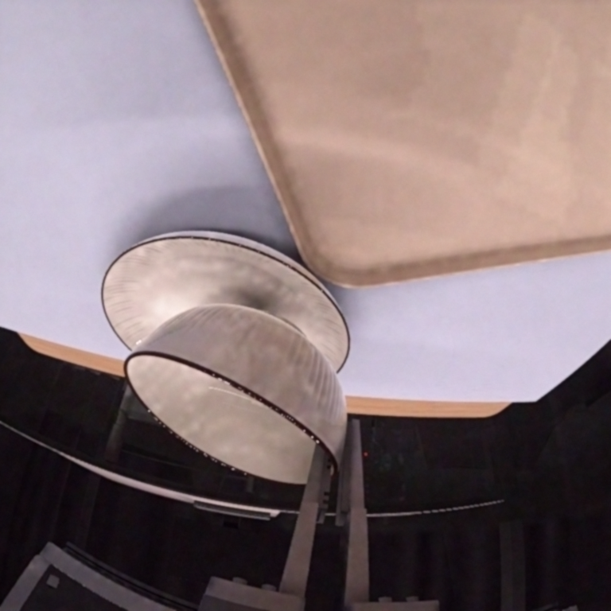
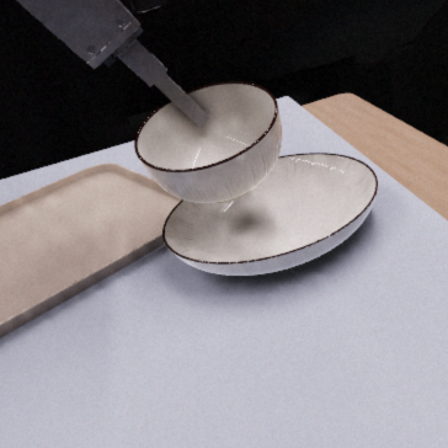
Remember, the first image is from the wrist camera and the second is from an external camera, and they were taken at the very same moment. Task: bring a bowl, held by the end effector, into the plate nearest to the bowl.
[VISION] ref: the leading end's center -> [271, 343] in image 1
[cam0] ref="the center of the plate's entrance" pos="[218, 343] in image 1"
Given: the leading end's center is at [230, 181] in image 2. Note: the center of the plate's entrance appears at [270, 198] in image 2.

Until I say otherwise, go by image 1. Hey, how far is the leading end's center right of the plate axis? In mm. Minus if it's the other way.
33.4
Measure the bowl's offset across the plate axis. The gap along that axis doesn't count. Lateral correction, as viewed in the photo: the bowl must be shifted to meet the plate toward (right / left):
Left
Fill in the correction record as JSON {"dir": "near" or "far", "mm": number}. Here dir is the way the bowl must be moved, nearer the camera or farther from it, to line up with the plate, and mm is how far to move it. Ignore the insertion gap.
{"dir": "far", "mm": 30.2}
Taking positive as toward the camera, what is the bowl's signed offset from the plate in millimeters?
+30.2 mm
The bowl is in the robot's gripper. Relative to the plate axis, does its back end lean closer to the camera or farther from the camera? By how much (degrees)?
Closer, 2°
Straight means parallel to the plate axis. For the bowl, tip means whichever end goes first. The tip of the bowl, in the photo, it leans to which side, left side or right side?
right
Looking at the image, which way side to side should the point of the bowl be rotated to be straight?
Left
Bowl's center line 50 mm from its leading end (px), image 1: [233, 412]
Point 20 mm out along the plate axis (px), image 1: [211, 368]
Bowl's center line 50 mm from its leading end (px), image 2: [212, 136]
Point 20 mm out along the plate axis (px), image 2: [264, 177]
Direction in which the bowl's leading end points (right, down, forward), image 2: [0.18, 0.73, 0.66]
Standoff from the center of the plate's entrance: 10.1 mm
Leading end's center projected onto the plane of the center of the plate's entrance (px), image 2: [233, 191]
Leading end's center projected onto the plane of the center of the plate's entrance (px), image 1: [273, 330]
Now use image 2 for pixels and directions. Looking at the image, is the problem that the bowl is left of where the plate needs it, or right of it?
It's left of it.
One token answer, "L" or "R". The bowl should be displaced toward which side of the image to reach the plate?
R
